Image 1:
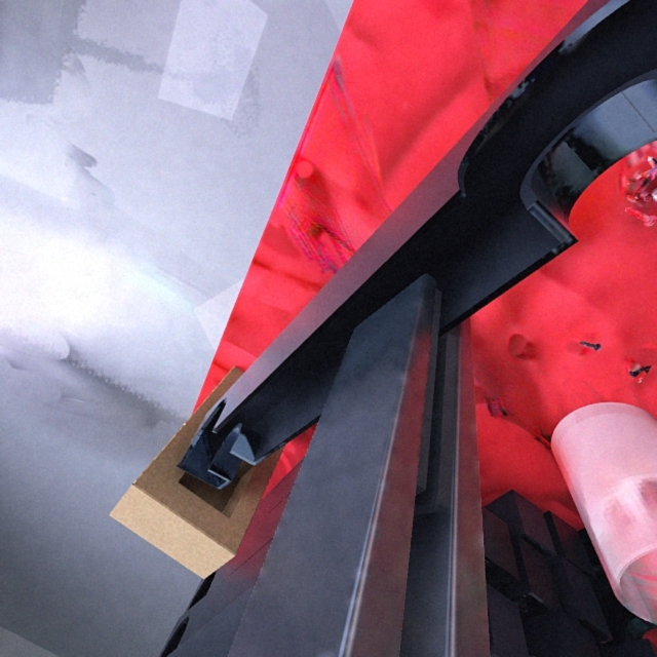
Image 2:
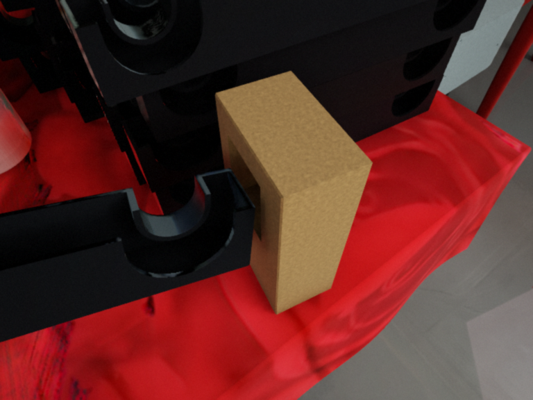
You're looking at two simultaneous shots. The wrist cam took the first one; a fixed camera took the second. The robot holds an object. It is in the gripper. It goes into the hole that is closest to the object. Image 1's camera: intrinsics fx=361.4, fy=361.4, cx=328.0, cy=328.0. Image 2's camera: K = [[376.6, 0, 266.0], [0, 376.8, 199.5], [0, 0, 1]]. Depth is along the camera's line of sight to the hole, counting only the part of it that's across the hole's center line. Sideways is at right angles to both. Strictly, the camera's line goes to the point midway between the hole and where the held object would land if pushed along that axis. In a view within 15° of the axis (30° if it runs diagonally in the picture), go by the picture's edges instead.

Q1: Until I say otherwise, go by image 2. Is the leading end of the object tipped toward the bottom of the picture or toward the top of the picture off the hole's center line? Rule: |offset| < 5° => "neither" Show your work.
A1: Leading end at [240, 217]
50 mm back along its center line: [94, 254]
If it were straight, that would be at [102, 272]
The difference has a component of 19.4 px toward the top of the picture
At about 3.08 px/mm, that's 19.4 / 3.08 = 6.3 mm
Its rear end leans asin(6.3 / 50) = 7° that way, so its leading end points toward the bottom of the picture
=> down
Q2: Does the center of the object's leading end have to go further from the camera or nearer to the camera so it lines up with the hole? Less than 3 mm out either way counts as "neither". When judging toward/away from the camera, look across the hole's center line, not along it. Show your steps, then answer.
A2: Image 2: leading end at [240, 217], hole at [245, 190]
Image 1: leading end at [213, 449], hole at [223, 469]
Let g be the gap along the axis, d the offset away from image 2's camera, and s the offset downward in image 2
s ≈ 8.8 mm
In image 2 it looks 5.2 mm out along the axis: 0.98 g + 0.22 d - 0.01 s = 5.2
In image 1 it looks 2.9 mm out along the axis: 0.59 g + 0.74 d + 0.32 s = 2.9
Solving: g = 6.5 mm, d = -5.1 mm
=> further
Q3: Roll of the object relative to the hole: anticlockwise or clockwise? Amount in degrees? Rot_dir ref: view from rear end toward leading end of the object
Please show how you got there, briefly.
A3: Across its leading end, its midline runs from [229, 198] to [252, 238]
Matched to the hole, that would run from [229, 195] to [251, 241]
So it's rolled about 8° anticlockwise
=> anticlockwise, 8°
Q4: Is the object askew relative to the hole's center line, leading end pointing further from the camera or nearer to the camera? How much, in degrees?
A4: further, 7°
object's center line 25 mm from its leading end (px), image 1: [235, 429]
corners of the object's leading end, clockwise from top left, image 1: [206, 413], [244, 435], [220, 489], [175, 466]
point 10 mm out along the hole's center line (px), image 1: [232, 460]
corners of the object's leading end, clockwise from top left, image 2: [230, 167], [255, 207], [249, 265], [228, 225]
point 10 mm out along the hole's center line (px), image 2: [220, 199]
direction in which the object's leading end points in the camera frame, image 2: [0.90, -0.22, 0.38]
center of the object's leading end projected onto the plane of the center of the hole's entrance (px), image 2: [256, 211]
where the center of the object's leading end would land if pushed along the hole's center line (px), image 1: [207, 456]
